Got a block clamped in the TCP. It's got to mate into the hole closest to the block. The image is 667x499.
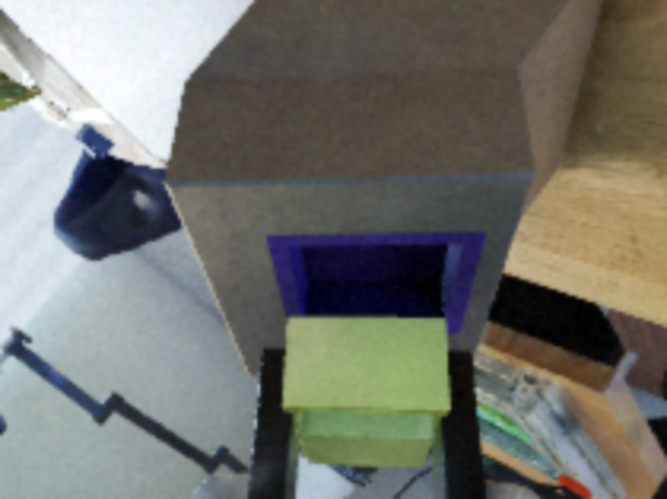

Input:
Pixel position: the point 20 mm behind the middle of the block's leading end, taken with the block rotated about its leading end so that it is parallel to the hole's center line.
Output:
(365, 432)
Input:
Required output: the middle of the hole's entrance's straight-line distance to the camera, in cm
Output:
14.5 cm
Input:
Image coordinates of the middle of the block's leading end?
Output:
(366, 347)
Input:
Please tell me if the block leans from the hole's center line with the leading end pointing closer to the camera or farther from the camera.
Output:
closer
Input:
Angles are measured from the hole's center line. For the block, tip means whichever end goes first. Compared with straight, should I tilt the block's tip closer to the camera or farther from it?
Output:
Farther from the camera.
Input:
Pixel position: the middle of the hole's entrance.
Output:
(374, 290)
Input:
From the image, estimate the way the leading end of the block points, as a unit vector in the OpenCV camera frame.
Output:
[0.04, -0.91, 0.42]
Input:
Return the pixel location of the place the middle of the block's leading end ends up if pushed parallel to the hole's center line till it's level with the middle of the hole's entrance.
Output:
(366, 295)
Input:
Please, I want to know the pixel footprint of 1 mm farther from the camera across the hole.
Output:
2.2
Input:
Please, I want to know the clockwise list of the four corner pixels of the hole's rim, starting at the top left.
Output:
(287, 246), (463, 243), (445, 327), (304, 327)
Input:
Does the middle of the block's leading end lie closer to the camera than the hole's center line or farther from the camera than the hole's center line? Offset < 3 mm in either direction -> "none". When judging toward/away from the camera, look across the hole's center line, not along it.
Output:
none
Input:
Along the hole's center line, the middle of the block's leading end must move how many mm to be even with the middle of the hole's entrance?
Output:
13.6 mm
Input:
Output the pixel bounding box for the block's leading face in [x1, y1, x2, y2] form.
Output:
[287, 316, 445, 372]
